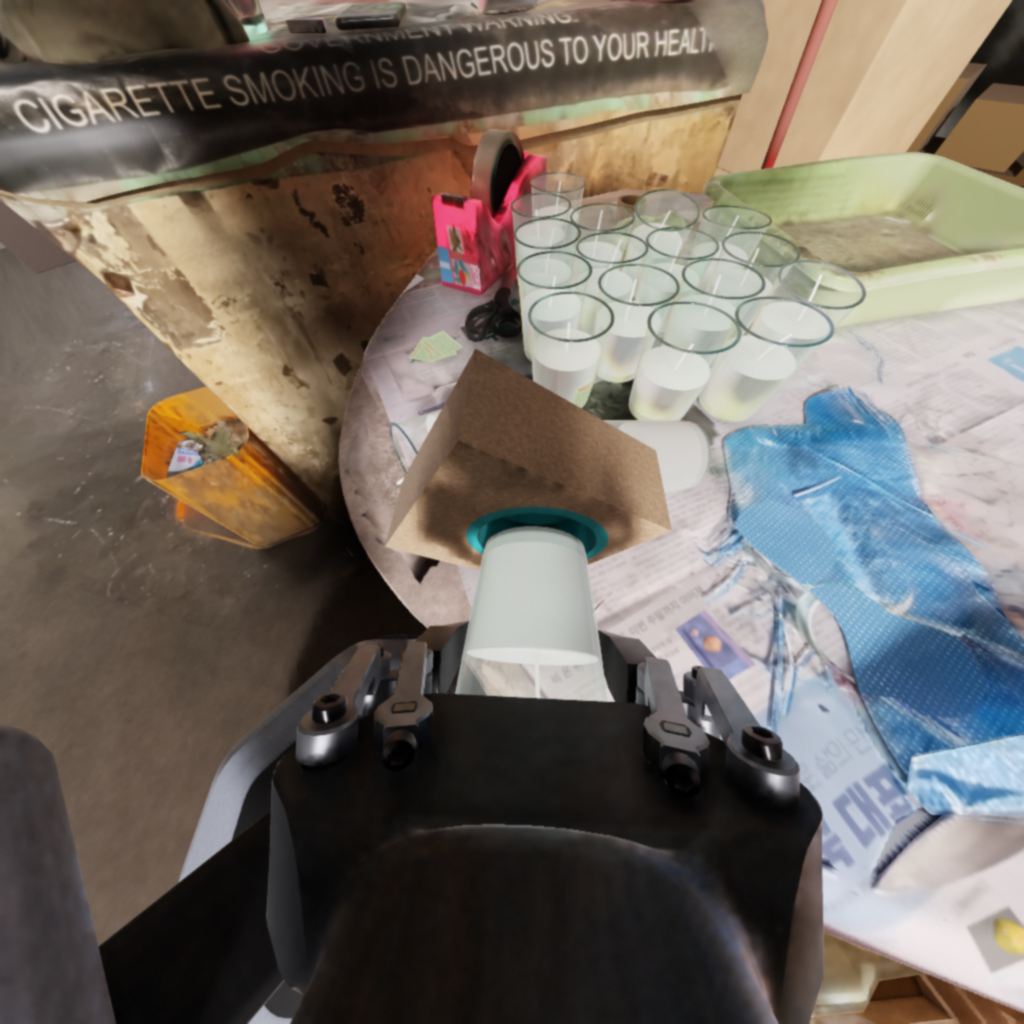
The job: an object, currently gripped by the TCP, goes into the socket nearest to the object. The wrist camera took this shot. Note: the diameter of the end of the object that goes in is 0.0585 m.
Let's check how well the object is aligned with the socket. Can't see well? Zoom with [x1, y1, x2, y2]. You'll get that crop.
[420, 480, 700, 760]
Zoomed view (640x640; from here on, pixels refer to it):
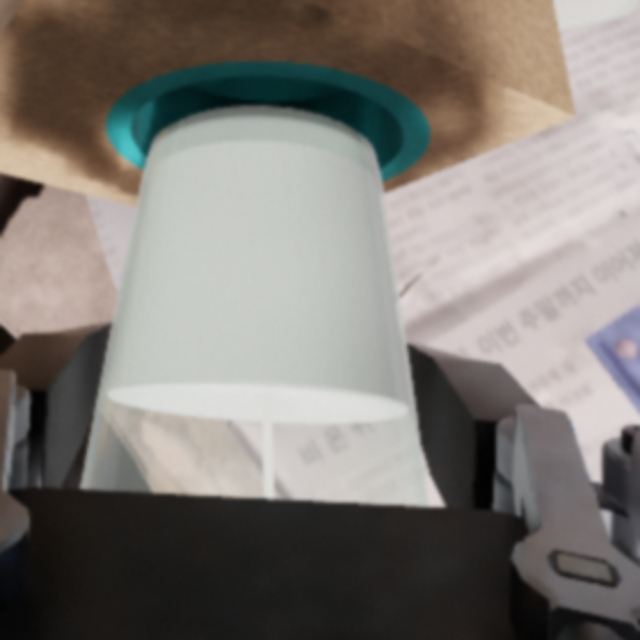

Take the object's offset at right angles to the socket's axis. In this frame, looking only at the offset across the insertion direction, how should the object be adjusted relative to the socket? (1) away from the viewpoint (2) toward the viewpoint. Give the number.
2

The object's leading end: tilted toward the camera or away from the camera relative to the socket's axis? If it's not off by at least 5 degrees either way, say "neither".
neither

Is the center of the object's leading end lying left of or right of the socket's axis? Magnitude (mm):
0.7 mm left
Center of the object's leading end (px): (261, 154)
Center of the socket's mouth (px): (265, 142)
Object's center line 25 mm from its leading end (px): (259, 257)
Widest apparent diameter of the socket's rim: 273 px
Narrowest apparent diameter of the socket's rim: 114 px
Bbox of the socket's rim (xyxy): [131, 76, 403, 191]
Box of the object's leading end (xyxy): [151, 101, 374, 194]
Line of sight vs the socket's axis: 65 degrees
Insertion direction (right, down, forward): [0.06, -0.87, 0.49]
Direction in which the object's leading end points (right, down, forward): [0.06, -0.86, 0.50]
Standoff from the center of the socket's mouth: 1.8 mm
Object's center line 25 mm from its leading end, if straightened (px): (258, 257)
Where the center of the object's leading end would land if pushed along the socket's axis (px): (262, 147)
